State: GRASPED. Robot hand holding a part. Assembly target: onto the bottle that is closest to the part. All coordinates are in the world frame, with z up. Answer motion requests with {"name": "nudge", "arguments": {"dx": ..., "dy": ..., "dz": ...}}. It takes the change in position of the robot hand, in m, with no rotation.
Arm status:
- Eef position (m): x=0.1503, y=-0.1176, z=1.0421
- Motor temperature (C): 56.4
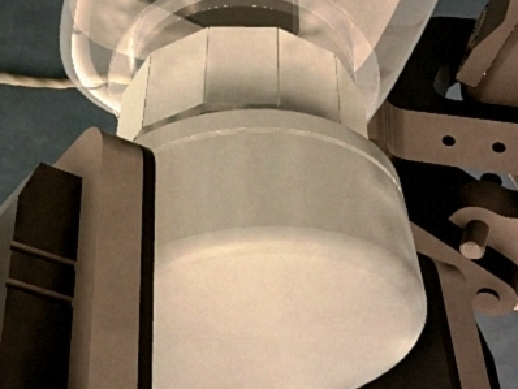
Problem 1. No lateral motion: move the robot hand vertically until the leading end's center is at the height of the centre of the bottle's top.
{"name": "nudge", "arguments": {"dx": 0.0000, "dy": 0.0000, "dz": -0.0063}}
